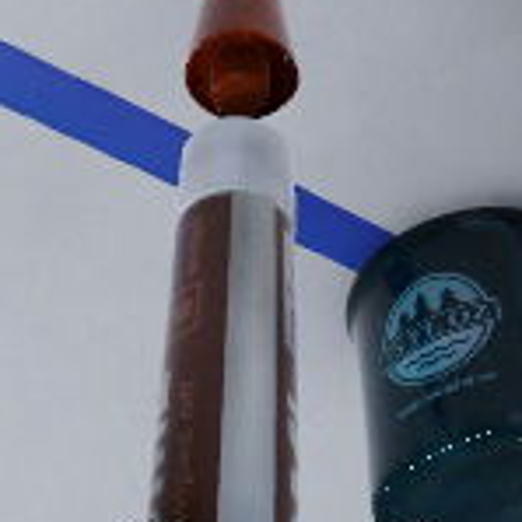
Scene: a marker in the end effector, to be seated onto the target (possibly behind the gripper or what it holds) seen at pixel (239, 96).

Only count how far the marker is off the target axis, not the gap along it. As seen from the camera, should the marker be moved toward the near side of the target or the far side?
near
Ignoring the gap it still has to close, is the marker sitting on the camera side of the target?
No
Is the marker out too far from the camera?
Yes
